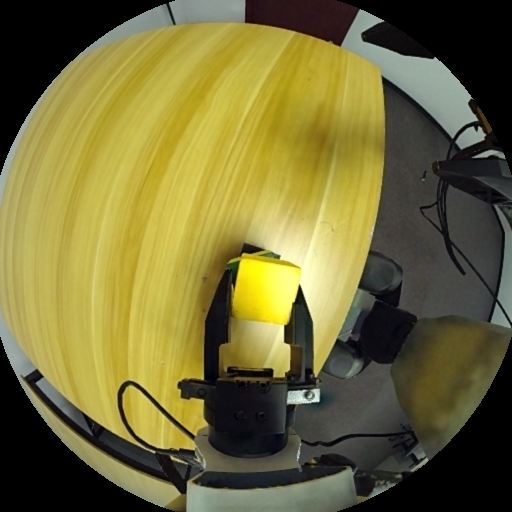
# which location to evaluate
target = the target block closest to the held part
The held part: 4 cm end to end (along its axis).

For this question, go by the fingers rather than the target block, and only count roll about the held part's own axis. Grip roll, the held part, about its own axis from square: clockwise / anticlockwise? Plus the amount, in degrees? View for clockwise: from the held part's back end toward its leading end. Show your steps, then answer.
Across its leading end, its midline runs from [238, 276] to [283, 284]
Square in the fingers, that would run from [238, 278] to [284, 281]
So it's rolled about 7° clockwise
Answer: 7° clockwise
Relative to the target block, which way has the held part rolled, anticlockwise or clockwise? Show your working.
Across its leading end, its midline runs from [238, 276] to [283, 284]
Matched to the target block, that would run from [239, 286] to [283, 274]
So it's rolled about 26° clockwise
Answer: Clockwise
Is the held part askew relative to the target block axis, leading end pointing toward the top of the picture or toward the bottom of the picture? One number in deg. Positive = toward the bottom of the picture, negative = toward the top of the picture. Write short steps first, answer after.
Leading end at [261, 280]
30 mm back along its center line: [264, 289]
If it were straight, that would be at [264, 288]
The difference has a component of 0.6 px toward the bottom of the picture
At about 1.48 px/mm, that's 0.6 / 1.48 = 0.4 mm
Its back end leans asin(0.4 / 30) = 1° that way, so its leading end points toward the top of the picture
Answer: -1
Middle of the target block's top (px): [256, 280]
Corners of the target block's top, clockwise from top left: [226, 263], [273, 251], [285, 296], [239, 309]
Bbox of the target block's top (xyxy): [226, 251, 285, 309]
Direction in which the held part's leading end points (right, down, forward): [-0.04, -0.07, 1.00]
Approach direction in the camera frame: [-0.04, -0.06, 1.00]
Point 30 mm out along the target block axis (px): [258, 289]
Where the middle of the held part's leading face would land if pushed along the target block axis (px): [261, 280]
